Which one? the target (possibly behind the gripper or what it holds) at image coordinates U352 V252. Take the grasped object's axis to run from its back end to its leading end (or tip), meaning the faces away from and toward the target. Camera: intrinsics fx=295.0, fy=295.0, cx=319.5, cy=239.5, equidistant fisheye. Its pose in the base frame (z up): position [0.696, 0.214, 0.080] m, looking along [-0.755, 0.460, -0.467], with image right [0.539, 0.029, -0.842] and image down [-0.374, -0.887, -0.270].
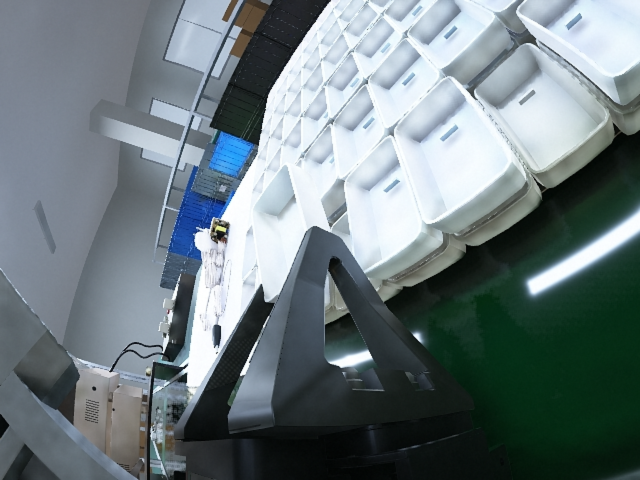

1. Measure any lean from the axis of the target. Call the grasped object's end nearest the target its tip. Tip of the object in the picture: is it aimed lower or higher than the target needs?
higher
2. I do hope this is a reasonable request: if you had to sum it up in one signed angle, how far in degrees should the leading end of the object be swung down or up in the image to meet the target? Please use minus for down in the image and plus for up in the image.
-3°
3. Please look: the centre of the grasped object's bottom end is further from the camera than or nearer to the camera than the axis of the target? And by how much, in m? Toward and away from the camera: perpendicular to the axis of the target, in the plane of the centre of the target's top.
Nearer, 0.0046 m
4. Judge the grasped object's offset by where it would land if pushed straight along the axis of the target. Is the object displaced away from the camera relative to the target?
No
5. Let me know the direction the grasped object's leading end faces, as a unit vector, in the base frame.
[-0.11, 0.12, -0.99]
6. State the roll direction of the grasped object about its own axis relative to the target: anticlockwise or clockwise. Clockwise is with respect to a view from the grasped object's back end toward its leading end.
Anticlockwise
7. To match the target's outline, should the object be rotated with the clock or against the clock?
with
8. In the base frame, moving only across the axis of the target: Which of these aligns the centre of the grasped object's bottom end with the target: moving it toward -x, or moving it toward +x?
-x
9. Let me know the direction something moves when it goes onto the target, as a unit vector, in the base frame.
[0.00, 0.00, -1.00]
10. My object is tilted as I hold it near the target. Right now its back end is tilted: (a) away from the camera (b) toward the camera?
b
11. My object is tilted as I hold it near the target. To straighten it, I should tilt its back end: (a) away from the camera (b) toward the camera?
a
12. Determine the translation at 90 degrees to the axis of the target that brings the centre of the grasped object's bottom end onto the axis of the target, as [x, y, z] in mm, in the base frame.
[-4.1, 2.1, 0.0]
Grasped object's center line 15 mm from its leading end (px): (280, 230)
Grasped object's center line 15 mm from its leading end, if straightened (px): (278, 227)
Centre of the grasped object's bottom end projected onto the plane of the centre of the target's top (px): (357, 253)
